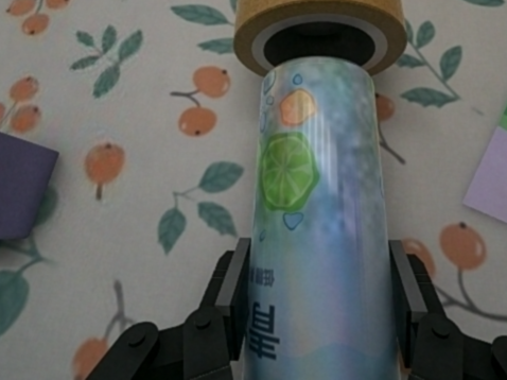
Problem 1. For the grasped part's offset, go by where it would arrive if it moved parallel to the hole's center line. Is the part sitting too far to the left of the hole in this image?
Yes
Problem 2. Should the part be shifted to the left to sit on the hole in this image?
No
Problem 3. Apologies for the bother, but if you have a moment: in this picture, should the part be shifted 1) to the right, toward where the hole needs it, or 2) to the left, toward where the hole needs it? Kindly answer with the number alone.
1
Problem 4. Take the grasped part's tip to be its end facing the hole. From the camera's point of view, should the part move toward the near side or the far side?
Toward the near side.
